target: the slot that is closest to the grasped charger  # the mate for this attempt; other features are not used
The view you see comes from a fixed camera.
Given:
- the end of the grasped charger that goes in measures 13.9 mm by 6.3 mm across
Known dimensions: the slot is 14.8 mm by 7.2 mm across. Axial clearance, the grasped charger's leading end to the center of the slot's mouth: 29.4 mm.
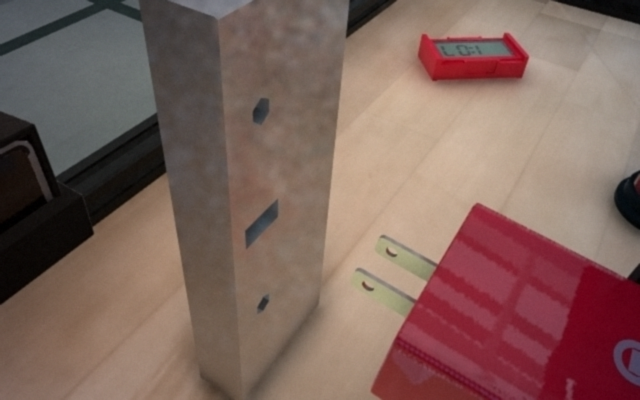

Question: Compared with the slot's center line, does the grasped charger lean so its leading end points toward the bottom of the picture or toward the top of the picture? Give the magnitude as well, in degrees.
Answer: 4° up
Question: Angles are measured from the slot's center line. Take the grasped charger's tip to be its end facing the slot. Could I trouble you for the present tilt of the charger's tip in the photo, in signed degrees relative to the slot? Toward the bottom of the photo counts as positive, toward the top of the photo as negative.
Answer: -4°
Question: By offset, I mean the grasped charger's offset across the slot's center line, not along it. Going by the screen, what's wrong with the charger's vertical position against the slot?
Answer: It's high
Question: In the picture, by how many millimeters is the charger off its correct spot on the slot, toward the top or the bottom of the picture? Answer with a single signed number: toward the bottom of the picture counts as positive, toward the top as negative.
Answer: -3.5 mm
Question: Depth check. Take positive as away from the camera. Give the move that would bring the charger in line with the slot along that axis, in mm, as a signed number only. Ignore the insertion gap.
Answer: +1.5
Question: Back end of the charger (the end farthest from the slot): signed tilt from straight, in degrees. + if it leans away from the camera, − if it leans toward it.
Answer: 5°
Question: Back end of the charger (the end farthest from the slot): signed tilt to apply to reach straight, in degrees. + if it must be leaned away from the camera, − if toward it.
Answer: -5°
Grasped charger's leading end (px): x=365, y=258
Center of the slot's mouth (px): x=262, y=223
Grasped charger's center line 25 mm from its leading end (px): x=459, y=311
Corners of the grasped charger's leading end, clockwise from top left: x=381, y=232, x=375, y=248, x=349, y=284, x=354, y=268
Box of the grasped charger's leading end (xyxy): [349, 232, 381, 284]
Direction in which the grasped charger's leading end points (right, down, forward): [-0.84, -0.47, 0.27]
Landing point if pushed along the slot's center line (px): x=266, y=210
